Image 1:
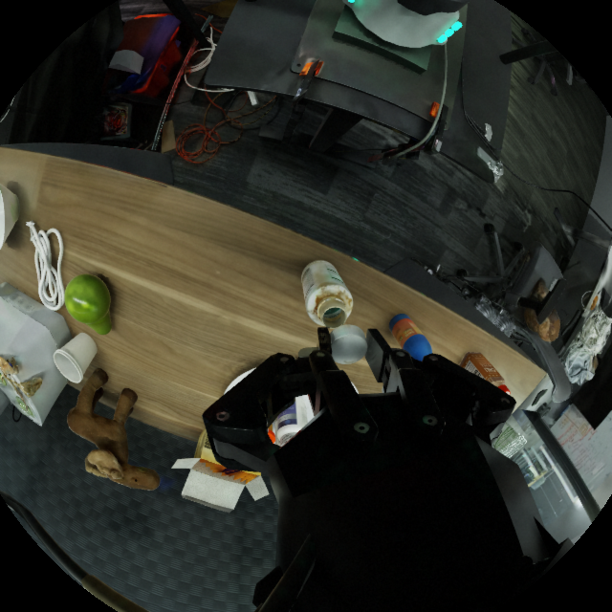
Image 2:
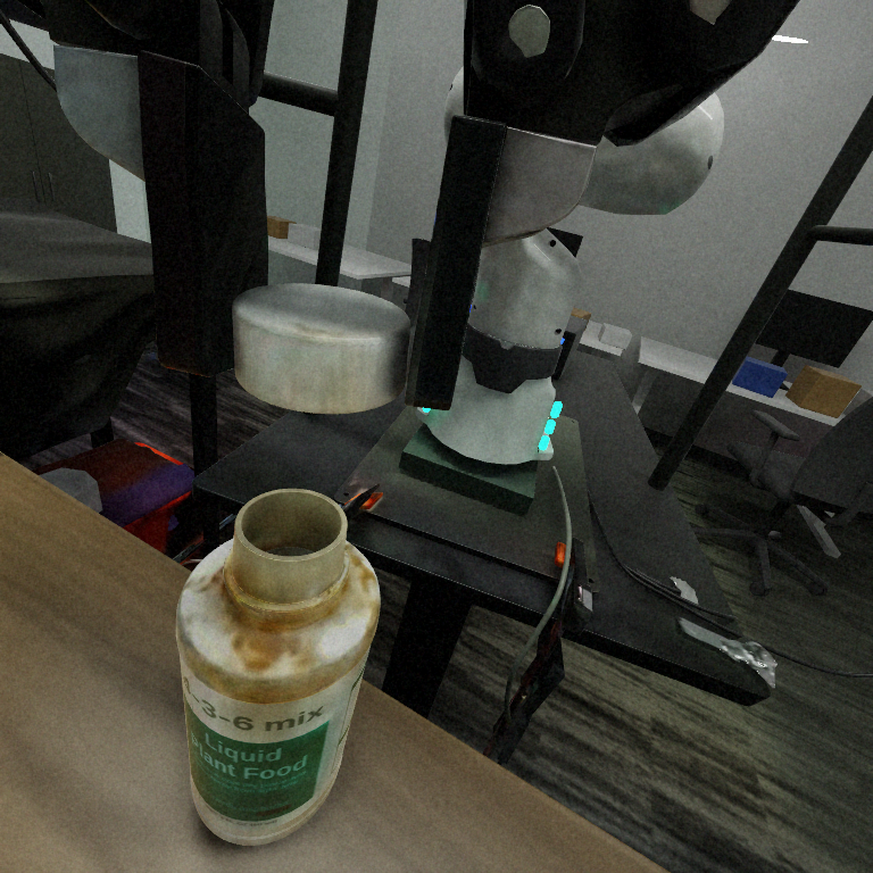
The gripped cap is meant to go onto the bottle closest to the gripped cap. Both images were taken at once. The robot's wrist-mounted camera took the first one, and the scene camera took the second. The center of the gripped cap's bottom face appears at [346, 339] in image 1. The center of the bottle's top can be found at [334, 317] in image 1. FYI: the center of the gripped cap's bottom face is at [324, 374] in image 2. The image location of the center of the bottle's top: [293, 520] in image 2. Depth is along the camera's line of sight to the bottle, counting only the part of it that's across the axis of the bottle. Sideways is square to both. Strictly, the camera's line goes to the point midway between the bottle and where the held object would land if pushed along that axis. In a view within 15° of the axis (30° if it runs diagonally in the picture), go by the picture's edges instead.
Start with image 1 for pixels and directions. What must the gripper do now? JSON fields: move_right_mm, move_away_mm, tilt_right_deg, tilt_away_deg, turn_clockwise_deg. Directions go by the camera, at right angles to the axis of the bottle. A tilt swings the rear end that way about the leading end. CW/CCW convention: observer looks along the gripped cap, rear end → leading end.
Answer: {"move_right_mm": -2.9, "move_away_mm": -0.4, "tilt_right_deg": 4, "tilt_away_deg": -2, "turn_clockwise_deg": 0}
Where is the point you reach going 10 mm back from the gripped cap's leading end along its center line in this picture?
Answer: [348, 349]
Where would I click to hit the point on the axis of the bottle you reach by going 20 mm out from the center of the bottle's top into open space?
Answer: [339, 331]
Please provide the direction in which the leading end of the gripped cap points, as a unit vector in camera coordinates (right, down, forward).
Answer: [-0.02, -0.51, 0.86]
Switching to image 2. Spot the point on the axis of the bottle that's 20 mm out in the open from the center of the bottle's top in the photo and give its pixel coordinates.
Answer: [300, 434]
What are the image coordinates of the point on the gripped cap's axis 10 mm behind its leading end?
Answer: [326, 315]
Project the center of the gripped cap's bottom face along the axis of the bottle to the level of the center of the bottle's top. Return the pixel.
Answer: [308, 520]
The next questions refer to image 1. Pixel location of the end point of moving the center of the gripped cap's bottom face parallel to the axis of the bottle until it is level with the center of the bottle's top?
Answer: [337, 317]
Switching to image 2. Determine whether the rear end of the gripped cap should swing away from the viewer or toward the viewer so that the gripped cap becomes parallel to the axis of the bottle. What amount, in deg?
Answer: 3 degrees away
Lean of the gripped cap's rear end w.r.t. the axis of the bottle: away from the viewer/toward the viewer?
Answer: toward
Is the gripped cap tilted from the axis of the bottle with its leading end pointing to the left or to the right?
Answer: right
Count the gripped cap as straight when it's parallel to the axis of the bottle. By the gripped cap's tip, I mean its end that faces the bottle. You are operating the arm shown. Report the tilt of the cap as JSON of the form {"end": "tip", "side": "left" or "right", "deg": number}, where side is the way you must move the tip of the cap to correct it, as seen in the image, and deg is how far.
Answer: {"end": "tip", "side": "left", "deg": 4}
